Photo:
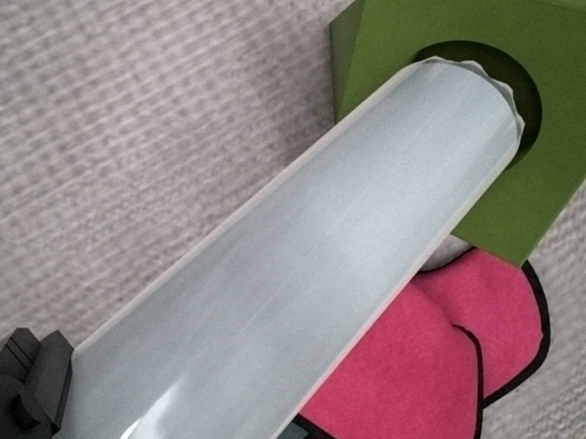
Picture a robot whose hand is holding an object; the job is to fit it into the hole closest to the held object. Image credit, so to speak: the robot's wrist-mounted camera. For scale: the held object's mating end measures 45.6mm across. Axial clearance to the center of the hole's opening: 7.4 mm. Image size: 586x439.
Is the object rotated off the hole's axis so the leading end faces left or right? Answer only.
right
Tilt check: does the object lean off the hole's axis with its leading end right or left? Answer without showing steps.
right
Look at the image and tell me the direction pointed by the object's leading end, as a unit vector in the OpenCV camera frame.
[0.72, -0.59, 0.37]
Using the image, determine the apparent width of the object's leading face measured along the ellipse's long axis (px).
139 px
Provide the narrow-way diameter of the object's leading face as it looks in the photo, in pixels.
110 px
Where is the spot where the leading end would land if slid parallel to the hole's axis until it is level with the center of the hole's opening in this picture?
(458, 109)
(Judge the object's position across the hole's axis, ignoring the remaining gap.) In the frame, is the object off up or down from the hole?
up
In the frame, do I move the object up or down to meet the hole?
down
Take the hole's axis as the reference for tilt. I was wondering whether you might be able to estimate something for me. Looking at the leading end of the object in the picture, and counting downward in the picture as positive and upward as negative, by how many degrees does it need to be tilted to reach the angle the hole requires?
+11°
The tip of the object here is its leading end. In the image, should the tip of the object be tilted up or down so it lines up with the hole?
down
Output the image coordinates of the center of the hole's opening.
(453, 115)
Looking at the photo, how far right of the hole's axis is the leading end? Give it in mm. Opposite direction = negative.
0.8
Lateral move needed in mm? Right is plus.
-0.8 mm
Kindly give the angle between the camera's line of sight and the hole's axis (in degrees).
29°
